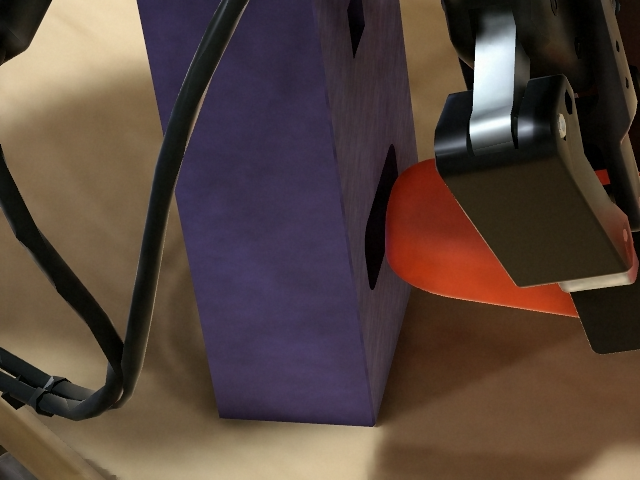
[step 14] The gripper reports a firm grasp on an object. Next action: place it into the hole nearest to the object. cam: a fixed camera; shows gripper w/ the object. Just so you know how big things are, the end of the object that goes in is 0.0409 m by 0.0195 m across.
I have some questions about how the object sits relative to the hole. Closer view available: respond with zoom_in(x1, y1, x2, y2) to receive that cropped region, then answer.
zoom_in(290, 80, 540, 330)
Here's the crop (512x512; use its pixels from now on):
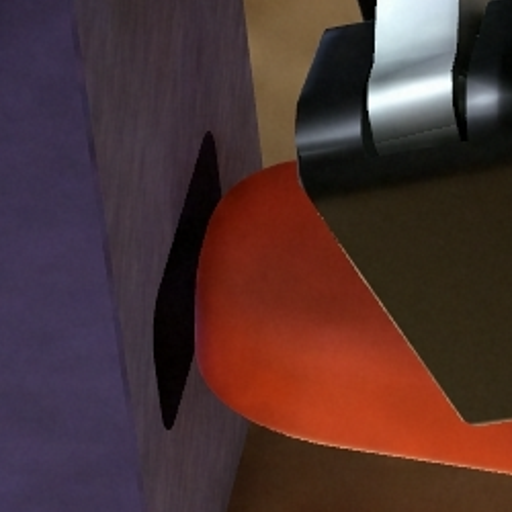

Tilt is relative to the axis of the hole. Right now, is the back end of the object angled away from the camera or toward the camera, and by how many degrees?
Away from the camera, 5 degrees

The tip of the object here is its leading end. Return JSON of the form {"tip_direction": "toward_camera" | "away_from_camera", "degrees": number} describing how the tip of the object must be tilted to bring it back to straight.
{"tip_direction": "away_from_camera", "degrees": 5}

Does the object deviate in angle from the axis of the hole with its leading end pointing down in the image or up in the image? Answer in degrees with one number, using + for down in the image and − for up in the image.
-5

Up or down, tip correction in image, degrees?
Down 5°

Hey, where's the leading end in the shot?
[201, 279]

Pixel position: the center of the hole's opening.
[189, 278]

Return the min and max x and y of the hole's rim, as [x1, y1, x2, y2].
[153, 130, 223, 429]

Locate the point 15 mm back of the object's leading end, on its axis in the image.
[321, 295]

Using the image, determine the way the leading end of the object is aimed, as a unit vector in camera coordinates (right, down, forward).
[-0.98, -0.13, 0.14]

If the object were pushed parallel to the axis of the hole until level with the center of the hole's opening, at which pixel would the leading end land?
[188, 279]

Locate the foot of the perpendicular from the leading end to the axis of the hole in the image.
[201, 279]

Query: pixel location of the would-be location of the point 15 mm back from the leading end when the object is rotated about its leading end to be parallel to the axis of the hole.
[320, 284]
